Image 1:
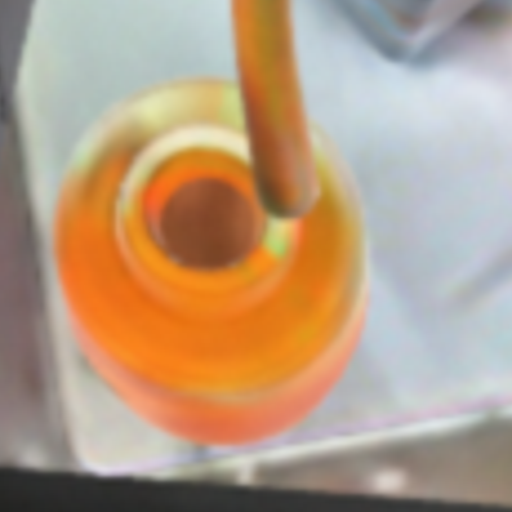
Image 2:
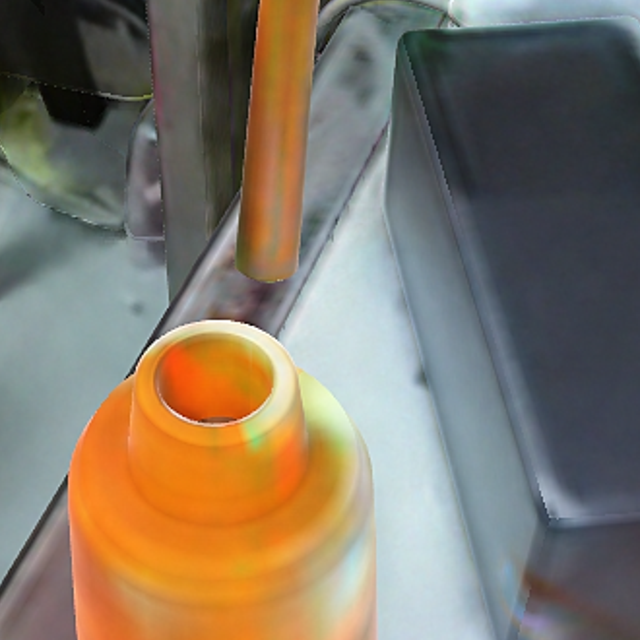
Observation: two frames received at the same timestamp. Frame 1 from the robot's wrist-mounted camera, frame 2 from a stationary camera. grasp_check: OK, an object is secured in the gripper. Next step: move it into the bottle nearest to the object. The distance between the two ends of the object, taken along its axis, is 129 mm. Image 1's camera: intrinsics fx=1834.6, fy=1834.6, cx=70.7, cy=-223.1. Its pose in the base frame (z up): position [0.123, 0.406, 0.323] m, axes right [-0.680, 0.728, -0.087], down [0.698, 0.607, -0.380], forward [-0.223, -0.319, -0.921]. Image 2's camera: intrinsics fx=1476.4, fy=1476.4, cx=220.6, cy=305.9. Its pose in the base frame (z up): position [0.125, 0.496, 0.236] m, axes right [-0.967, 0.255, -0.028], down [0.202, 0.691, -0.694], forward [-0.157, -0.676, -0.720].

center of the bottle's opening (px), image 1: (205, 206)
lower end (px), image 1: (286, 194)
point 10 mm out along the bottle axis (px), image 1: (204, 192)
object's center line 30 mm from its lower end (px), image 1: (293, 54)
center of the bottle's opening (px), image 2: (215, 377)
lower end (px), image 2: (264, 272)
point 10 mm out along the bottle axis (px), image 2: (212, 321)
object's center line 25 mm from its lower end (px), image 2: (301, 57)
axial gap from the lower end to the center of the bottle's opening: 2.5 cm
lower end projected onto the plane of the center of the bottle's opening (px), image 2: (265, 422)
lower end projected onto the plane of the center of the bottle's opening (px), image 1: (281, 230)
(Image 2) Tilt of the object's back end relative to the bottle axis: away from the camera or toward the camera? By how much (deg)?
away, 12.6°
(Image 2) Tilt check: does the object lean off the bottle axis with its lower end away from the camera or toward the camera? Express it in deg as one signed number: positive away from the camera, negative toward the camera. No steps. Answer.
-12.6
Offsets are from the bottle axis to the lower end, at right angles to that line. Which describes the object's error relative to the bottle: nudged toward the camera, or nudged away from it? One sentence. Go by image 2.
It's nudged toward the camera.
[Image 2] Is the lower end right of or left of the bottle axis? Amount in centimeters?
right, 0.6 cm
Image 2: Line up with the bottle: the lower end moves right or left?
left
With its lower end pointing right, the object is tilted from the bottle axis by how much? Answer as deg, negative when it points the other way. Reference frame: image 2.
-9.2
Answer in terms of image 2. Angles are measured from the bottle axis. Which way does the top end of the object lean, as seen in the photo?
Right
